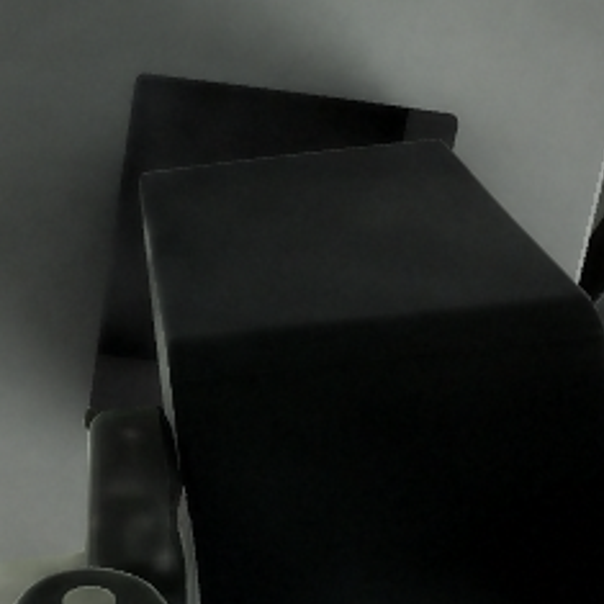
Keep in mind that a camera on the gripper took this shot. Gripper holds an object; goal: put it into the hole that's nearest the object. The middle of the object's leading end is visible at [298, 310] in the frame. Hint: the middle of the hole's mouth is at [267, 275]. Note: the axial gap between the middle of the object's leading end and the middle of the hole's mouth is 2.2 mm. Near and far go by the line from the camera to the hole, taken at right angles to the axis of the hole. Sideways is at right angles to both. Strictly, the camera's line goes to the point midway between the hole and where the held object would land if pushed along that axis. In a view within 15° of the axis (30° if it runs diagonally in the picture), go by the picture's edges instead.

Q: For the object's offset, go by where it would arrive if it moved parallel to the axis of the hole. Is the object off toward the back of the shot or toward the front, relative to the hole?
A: Toward the back

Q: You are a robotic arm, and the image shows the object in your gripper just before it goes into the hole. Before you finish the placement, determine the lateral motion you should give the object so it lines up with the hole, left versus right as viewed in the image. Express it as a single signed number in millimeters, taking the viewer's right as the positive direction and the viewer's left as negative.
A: -2.3 mm

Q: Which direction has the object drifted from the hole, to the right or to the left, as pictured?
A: It has drifted to the right.

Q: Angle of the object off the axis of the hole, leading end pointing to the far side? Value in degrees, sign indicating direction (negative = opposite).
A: 0

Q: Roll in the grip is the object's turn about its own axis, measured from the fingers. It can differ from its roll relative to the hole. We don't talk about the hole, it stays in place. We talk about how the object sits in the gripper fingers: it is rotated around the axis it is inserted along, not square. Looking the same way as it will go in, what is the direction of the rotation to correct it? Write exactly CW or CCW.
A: CW

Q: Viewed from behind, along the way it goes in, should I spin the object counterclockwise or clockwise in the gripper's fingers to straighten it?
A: clockwise

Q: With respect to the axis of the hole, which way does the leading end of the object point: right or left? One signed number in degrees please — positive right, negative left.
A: 0

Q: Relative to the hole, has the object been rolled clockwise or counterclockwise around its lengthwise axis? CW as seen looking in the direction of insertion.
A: Counterclockwise

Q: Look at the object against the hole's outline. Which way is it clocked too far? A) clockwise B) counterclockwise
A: B

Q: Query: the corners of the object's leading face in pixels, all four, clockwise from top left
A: [138, 182], [435, 148], [449, 431], [169, 463]

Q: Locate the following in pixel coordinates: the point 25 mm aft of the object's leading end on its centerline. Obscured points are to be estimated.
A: [324, 377]

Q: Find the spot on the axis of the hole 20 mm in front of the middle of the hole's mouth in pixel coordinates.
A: [284, 324]

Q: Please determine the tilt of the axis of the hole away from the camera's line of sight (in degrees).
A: 19

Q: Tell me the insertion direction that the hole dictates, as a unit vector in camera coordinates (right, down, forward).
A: [-0.03, -0.31, 0.95]

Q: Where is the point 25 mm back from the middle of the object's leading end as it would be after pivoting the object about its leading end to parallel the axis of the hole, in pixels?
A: [323, 377]

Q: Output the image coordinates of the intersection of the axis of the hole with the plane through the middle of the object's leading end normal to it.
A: [269, 280]

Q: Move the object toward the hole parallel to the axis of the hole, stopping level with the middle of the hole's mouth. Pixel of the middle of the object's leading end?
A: [296, 305]

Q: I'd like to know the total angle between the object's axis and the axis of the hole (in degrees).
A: 0
